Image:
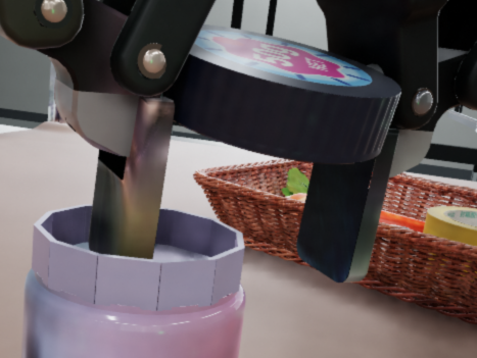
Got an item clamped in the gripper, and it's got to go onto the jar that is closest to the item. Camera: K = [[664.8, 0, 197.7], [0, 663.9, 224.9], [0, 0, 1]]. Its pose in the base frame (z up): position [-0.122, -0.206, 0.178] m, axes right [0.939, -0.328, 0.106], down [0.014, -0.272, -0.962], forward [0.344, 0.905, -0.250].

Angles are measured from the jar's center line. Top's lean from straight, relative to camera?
11° toward the camera.
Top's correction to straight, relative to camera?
11° away from the camera.
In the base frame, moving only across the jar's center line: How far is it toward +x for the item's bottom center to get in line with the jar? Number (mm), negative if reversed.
-24.4
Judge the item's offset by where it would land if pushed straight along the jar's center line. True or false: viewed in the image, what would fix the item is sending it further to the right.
False
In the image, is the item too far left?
No
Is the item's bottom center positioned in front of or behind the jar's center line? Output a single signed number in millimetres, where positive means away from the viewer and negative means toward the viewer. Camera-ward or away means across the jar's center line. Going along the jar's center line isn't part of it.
6.8
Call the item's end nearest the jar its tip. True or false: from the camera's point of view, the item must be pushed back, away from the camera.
False
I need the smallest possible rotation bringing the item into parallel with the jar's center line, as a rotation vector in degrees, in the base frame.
[-12, -2, 0]
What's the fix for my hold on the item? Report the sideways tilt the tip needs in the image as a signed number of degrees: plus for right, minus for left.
7°
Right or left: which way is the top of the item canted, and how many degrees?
Right, 7 degrees
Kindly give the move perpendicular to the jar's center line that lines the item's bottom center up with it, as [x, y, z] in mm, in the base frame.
[-24.4, 2.0, 0.0]
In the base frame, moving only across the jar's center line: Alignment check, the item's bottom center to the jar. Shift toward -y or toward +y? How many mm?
2.0 mm +y
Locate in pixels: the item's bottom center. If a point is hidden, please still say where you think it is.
(263, 117)
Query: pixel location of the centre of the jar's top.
(142, 228)
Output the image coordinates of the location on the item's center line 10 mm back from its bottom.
(275, 72)
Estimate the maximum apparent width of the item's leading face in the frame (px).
241
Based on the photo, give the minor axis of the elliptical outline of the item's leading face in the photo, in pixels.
63
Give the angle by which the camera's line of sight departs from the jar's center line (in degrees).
75
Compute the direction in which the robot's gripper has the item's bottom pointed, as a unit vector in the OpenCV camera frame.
[-0.21, 0.88, 0.43]
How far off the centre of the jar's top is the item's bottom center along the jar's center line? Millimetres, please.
26.1 mm
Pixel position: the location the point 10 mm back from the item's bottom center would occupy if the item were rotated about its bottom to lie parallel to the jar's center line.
(269, 70)
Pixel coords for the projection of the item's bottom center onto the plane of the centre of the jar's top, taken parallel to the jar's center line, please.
(248, 232)
